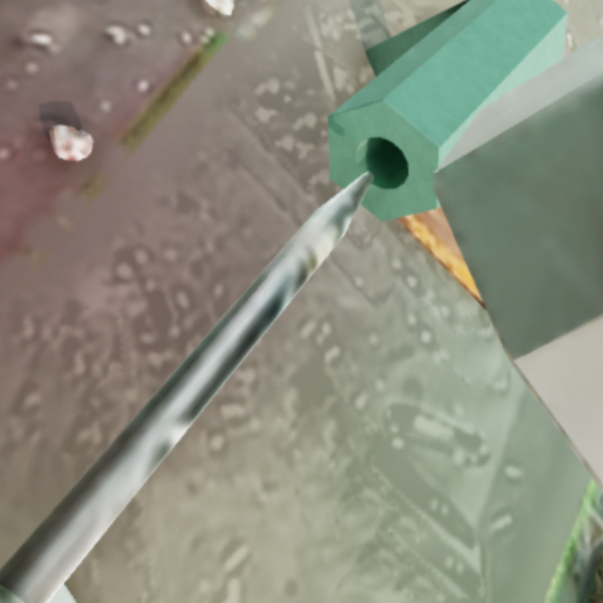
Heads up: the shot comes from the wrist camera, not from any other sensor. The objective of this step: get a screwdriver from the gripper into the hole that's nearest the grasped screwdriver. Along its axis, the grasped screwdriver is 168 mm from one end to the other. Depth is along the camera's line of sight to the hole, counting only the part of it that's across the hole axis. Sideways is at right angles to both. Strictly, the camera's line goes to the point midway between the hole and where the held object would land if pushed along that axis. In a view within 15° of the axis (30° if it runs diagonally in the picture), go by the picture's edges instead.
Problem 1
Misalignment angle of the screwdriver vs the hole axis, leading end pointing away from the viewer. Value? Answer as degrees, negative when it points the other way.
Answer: 3

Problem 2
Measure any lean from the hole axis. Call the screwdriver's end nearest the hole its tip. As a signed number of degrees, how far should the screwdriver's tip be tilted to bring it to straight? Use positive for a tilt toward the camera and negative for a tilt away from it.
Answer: +3°

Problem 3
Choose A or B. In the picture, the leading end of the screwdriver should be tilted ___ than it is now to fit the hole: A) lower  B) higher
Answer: A

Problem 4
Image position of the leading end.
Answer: [369, 176]

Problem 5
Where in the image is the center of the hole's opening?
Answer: [381, 163]

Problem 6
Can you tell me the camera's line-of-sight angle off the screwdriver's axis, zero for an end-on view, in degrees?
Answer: 39°

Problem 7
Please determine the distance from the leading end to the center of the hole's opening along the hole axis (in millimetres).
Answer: 4 mm

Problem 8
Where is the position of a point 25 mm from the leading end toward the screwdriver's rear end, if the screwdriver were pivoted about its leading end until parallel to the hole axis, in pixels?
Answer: [281, 262]

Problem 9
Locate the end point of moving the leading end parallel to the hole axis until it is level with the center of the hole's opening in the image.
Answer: [381, 164]
